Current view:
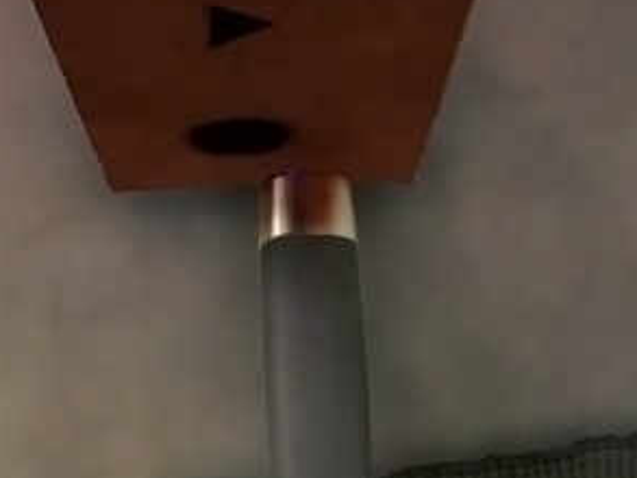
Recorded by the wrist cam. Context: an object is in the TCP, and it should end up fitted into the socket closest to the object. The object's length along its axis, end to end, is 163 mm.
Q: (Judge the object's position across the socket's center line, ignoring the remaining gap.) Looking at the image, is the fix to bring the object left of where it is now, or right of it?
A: The fix is to bring it left.

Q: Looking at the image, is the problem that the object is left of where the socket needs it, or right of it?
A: It's right of it.

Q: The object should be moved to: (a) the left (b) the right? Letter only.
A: a

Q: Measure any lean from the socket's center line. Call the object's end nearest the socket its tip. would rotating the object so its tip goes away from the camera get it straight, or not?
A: no

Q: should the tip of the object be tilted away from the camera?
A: no
